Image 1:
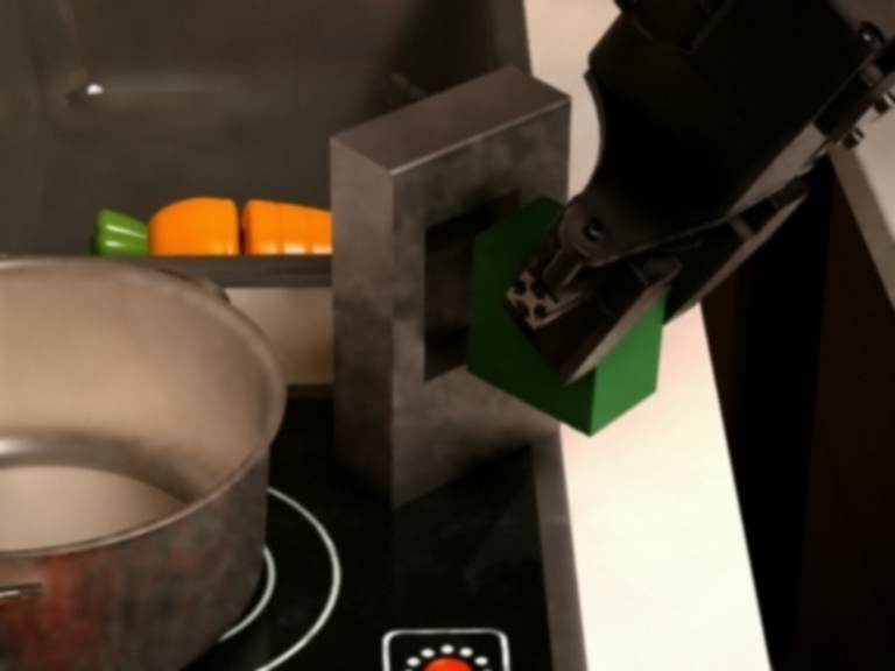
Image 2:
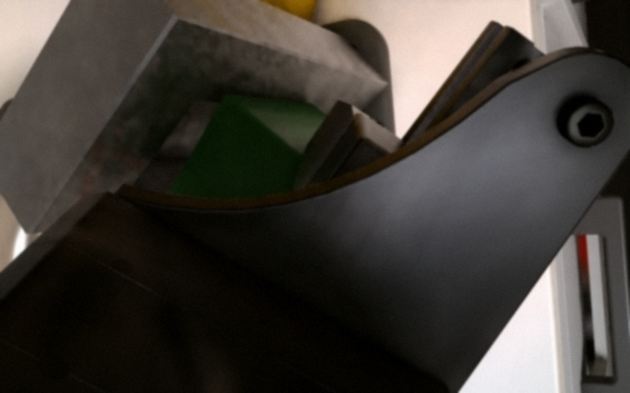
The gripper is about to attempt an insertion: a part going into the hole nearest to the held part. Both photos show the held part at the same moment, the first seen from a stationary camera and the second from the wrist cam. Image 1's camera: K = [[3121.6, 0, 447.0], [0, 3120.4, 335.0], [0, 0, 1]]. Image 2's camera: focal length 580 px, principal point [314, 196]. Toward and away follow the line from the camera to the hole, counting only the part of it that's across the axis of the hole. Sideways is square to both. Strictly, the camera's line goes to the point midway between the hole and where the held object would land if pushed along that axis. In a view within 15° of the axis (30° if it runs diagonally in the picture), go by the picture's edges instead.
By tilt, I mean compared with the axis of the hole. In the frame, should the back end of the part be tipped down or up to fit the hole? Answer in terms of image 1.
down
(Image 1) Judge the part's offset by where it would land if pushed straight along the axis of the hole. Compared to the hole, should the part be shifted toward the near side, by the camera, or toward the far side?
Toward the near side, 5.3 mm.
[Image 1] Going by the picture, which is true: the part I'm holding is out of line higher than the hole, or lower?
higher
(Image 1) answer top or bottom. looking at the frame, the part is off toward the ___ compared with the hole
top
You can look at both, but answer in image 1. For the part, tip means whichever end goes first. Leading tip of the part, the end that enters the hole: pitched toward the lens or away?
Toward the lens
